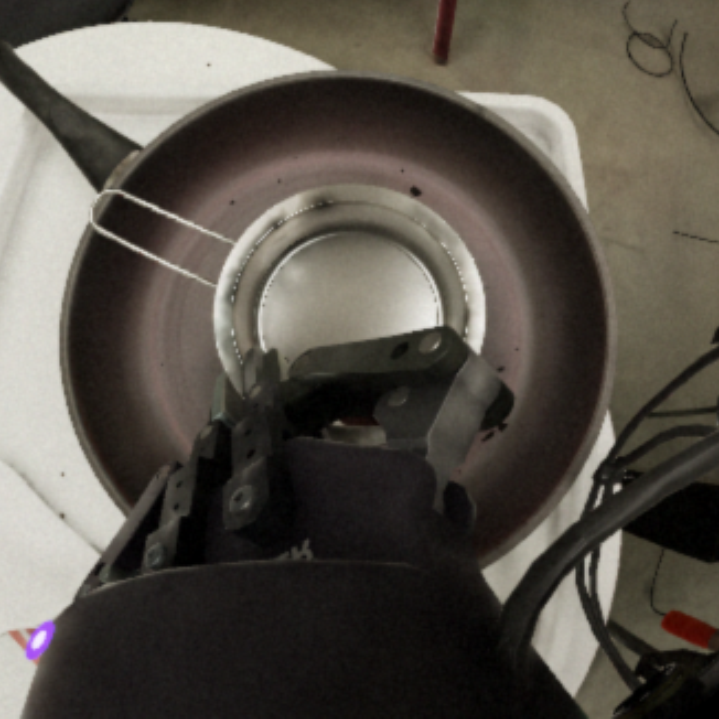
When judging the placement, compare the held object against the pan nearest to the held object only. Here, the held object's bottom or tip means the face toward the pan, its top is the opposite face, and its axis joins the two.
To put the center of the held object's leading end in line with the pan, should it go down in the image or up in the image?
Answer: Up
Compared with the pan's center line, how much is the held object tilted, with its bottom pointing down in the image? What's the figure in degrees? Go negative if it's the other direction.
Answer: -3
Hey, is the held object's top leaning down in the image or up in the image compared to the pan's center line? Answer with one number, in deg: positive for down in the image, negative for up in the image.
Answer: 3
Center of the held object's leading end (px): [349, 319]
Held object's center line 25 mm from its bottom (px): [349, 310]
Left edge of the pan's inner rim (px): [68, 303]
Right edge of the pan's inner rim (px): [606, 290]
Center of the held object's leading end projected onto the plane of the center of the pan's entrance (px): [352, 330]
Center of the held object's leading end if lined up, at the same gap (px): [318, 301]
